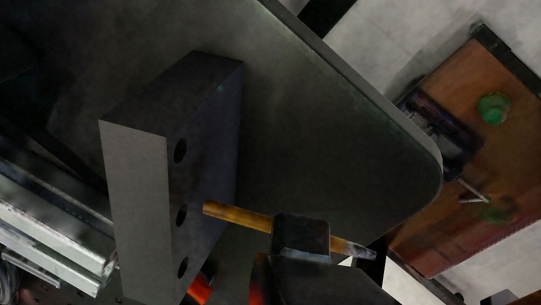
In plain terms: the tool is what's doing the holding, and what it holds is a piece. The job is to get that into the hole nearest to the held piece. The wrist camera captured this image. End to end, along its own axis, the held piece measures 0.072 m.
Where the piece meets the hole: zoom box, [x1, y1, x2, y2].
[130, 140, 280, 290]
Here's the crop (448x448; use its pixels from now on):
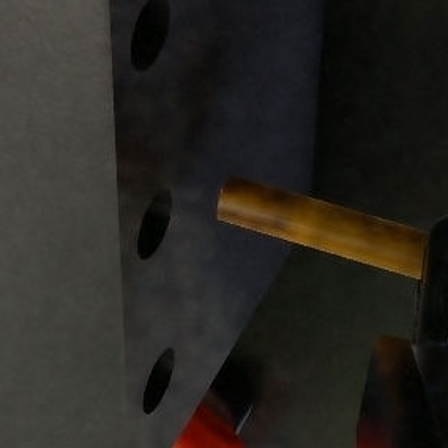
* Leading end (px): [218, 195]
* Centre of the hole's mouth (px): [155, 224]
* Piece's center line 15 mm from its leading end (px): [322, 225]
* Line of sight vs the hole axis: 70°
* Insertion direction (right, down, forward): [-0.95, -0.25, 0.20]
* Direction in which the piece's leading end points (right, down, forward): [-0.96, -0.27, 0.08]
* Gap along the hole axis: 6 mm
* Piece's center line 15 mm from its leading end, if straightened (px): [319, 225]
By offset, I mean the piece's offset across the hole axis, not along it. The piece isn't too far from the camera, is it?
Yes, it is.
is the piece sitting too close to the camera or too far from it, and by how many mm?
too far from the camera, 3 mm
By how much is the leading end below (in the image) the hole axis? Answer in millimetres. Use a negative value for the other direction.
-6
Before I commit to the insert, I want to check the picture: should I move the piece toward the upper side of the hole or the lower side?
Move it toward the lower side in the picture.
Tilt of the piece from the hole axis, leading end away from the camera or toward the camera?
Toward
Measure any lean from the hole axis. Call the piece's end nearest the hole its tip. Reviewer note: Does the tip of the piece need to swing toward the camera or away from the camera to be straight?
The tip needs to swing 7° away from the camera.
